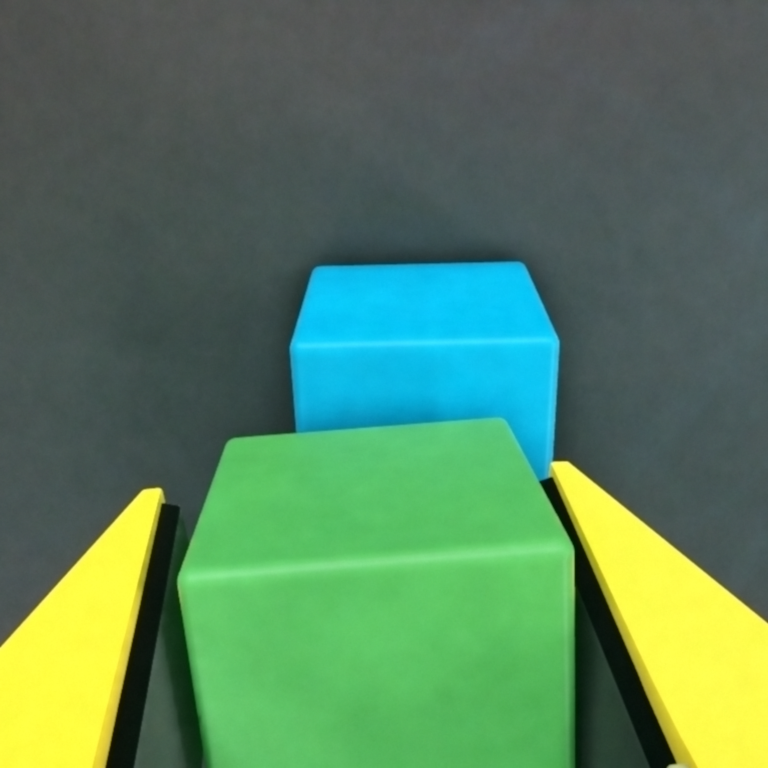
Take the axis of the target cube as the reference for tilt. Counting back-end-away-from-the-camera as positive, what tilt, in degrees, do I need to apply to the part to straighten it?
8 degrees
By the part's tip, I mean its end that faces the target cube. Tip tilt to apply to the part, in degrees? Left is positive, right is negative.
-3°
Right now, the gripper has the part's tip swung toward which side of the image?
Left
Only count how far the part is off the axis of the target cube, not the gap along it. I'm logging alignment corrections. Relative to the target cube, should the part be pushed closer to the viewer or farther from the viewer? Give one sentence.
It should be pushed closer to the viewer.
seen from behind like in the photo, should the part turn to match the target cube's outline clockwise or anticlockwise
clockwise
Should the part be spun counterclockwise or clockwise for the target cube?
Clockwise
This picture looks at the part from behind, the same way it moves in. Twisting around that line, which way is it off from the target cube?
Counterclockwise.
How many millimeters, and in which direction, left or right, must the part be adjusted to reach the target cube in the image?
6 mm, right
